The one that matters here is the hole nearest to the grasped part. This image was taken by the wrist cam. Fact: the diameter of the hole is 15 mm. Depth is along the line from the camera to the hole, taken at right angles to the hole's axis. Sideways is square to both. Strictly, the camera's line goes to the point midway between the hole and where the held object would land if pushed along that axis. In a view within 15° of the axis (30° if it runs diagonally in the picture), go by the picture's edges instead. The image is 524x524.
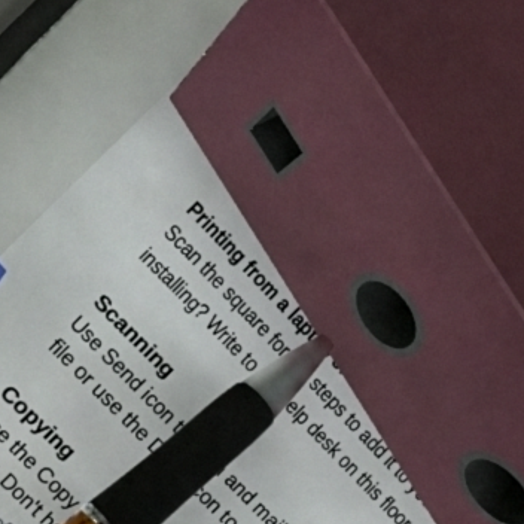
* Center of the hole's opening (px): [385, 315]
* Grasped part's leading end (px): [327, 340]
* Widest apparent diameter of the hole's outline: 78 px
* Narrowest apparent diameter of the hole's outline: 47 px
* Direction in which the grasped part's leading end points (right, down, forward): [0.77, -0.62, 0.18]
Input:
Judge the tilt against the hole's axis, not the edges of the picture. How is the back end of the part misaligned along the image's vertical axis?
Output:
Tilted down
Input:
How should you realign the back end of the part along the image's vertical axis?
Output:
Tilt it up
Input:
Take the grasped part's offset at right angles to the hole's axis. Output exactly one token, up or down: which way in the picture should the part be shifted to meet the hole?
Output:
down
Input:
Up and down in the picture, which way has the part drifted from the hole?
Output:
Up
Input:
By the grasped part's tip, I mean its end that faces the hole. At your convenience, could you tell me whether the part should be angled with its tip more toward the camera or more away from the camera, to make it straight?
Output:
Away
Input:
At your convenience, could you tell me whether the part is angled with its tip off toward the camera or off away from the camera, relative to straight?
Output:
Toward
